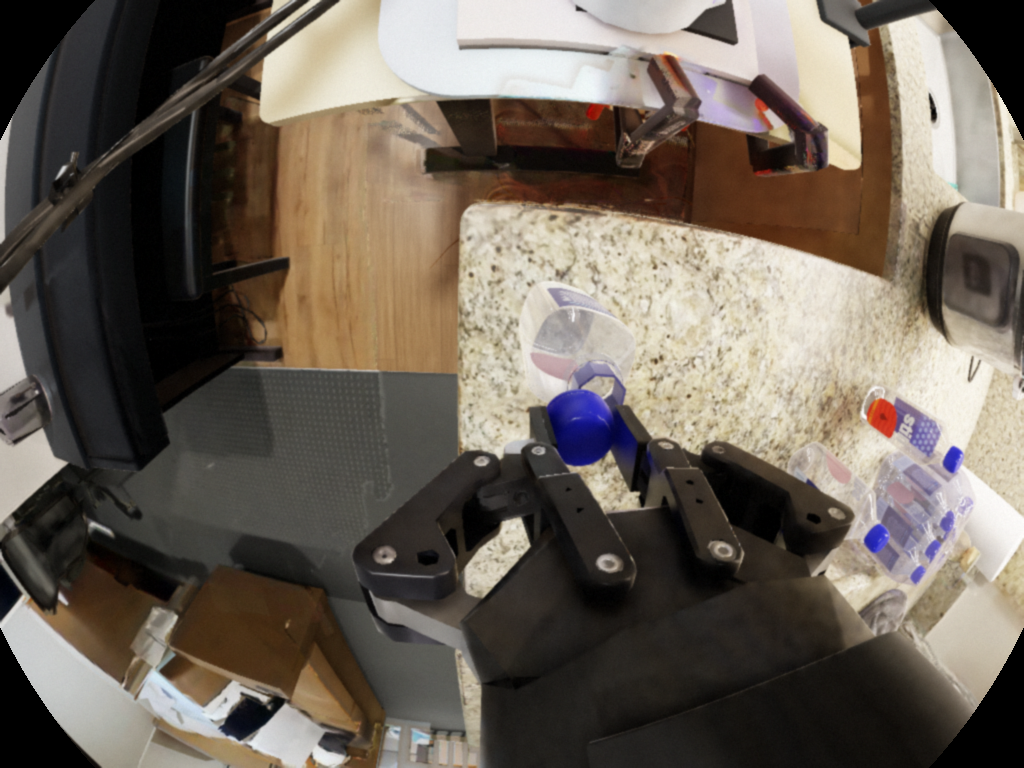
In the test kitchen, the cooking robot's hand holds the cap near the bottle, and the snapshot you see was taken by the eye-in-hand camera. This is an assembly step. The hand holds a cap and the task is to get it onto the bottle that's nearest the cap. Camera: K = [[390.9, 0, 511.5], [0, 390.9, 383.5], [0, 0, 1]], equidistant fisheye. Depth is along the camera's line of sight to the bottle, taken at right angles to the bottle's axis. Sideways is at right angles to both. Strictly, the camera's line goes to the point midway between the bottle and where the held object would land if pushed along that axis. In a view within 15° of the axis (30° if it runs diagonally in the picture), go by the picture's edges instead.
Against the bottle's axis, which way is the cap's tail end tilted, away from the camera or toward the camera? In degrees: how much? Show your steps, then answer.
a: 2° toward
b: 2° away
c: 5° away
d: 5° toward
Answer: If it were straight, the cap would be seen about 29° from end-on
It's seen about 34° from end-on
Its tail end leans 34 - 29 = 5° away from the camera, so its leading end points toward the camera
So: c
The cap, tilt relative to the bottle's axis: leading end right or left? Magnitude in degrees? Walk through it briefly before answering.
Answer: Leading end at (575, 417)
20 mm back along its center line: (582, 442)
If it were straight, that would be at (583, 439)
The difference has a component of 1.9 px left
At about 2.39 px/mm, that's 1.9 / 2.39 = 0.8 mm
Its tail end leans asin(0.8 / 20) = 2° that way, so its leading end points right
So: Right, 2°
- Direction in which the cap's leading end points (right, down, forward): [-0.02, -0.46, 0.89]
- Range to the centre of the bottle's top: 19.6 cm
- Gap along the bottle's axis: 14.2 mm
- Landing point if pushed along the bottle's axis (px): (570, 403)
